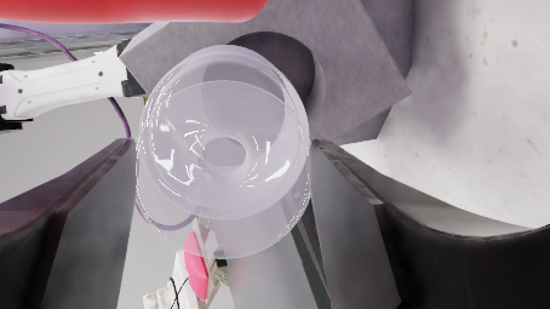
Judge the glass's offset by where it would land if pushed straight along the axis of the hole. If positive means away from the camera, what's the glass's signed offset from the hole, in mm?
-4.1 mm

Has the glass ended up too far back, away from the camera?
No

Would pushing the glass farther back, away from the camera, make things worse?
No

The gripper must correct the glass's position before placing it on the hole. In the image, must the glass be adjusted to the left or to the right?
To the right

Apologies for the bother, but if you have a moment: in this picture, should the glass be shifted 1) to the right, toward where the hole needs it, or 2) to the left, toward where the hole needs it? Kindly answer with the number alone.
1

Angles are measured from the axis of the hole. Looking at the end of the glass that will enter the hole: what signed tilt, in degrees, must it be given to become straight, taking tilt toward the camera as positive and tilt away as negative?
12°
